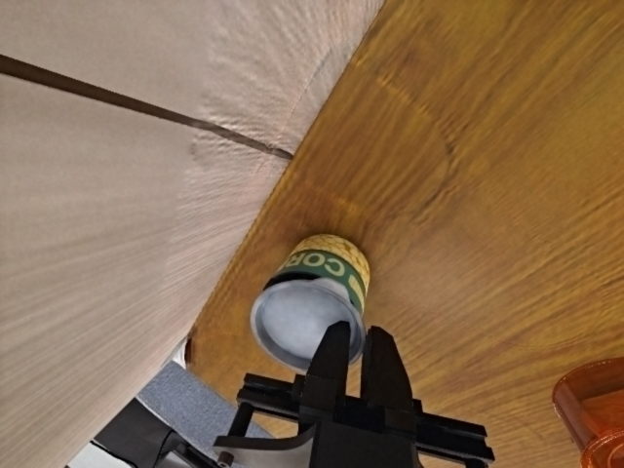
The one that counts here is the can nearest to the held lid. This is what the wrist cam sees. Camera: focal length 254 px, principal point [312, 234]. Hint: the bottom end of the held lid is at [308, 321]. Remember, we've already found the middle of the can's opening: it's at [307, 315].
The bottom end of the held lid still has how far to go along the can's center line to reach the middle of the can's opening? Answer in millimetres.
6.3 mm

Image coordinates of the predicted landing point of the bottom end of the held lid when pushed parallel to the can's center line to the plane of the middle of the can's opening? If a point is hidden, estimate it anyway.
[312, 314]

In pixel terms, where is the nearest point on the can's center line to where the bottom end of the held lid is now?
[304, 323]

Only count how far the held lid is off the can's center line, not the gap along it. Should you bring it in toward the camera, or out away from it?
Out away from it

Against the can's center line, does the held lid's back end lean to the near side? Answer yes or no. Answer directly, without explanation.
Yes

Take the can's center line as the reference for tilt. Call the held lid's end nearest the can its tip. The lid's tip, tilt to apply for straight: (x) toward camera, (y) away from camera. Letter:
x

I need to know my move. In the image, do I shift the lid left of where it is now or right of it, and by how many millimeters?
Left of it, 2.1 mm

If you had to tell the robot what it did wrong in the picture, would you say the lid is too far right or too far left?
I'd say it's too far right.

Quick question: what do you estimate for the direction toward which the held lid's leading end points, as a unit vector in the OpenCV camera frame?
[0.20, -0.39, 0.90]

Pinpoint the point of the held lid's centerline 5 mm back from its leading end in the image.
[306, 327]

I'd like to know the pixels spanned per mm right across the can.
1.6

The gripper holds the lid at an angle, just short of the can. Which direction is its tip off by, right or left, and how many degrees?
Left, 5 degrees

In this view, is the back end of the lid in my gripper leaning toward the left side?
No

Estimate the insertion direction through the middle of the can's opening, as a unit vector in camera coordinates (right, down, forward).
[0.30, -0.40, 0.86]

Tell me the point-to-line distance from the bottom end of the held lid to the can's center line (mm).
3.6 mm
